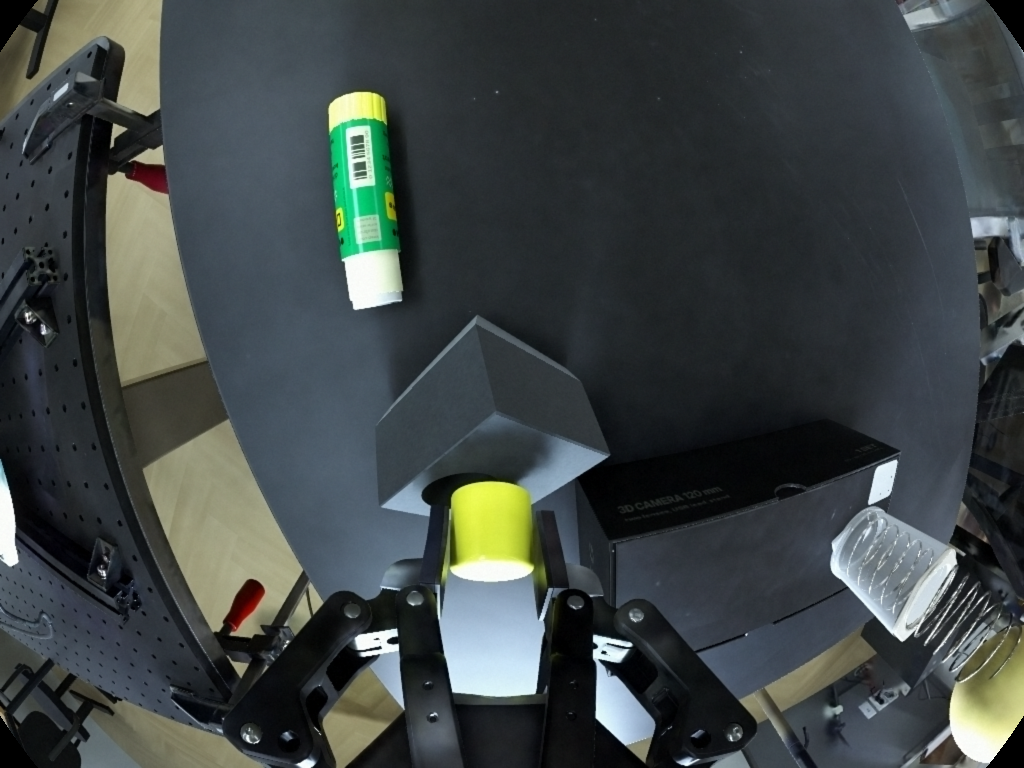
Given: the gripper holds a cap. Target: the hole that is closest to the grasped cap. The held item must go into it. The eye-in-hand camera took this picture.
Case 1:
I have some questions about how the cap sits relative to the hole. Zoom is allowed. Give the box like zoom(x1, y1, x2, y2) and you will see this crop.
zoom(370, 360, 610, 600)
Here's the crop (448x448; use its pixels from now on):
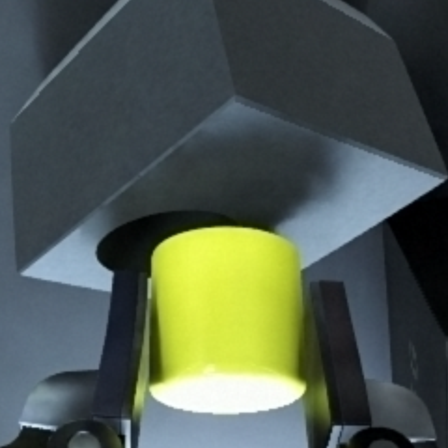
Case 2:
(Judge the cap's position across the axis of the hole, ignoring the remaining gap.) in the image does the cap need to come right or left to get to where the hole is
left
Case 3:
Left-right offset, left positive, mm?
-11 mm
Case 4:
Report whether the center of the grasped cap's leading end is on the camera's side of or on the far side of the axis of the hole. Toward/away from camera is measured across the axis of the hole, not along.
camera's side
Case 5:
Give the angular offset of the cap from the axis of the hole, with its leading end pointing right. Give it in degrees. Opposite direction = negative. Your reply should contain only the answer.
10
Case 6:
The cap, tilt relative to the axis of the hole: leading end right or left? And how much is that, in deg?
10° right
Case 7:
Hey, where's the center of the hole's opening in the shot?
(169, 246)
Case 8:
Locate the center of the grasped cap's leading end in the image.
(225, 259)
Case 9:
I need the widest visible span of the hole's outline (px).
148
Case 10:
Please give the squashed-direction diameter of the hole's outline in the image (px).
64
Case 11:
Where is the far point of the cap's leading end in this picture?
(229, 288)
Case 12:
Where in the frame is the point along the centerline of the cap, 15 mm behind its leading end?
(226, 327)
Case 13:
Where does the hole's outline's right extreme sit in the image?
(242, 233)
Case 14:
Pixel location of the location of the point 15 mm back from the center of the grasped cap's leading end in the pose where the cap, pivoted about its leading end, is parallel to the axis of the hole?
(240, 326)
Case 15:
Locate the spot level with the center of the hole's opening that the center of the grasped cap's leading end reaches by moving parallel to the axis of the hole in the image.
(219, 230)
